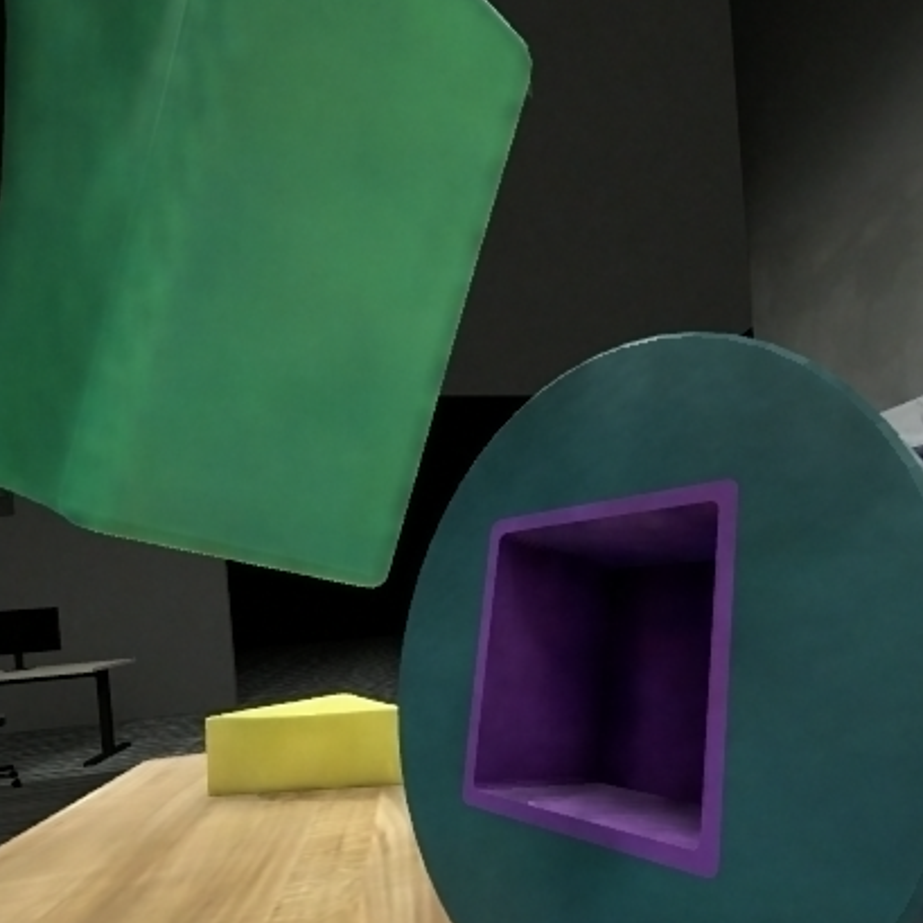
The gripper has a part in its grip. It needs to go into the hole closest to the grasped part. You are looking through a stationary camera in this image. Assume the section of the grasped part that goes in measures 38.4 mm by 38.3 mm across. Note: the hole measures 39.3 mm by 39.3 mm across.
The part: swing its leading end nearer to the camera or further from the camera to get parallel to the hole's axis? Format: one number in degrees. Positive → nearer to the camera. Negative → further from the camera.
-1

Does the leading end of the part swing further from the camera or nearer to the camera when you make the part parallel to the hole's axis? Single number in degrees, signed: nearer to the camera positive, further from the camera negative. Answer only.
-1

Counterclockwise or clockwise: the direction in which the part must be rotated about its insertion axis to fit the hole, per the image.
counterclockwise

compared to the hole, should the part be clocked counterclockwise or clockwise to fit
counterclockwise

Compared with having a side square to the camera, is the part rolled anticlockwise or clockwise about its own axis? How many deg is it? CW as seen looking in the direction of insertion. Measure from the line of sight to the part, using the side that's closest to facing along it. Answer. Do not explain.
Anticlockwise, 12°

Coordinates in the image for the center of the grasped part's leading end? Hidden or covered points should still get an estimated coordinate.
(363, 348)

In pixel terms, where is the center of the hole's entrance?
(579, 661)

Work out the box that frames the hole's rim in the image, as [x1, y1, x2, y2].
[471, 497, 719, 854]

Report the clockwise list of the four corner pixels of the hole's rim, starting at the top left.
(500, 533), (719, 497), (699, 854), (471, 788)

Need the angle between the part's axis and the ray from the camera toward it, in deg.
70°

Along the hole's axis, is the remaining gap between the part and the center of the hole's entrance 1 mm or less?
No

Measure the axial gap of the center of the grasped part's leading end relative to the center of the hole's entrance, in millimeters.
37.4 mm

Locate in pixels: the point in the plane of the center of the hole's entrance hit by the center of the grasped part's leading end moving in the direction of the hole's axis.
(620, 473)
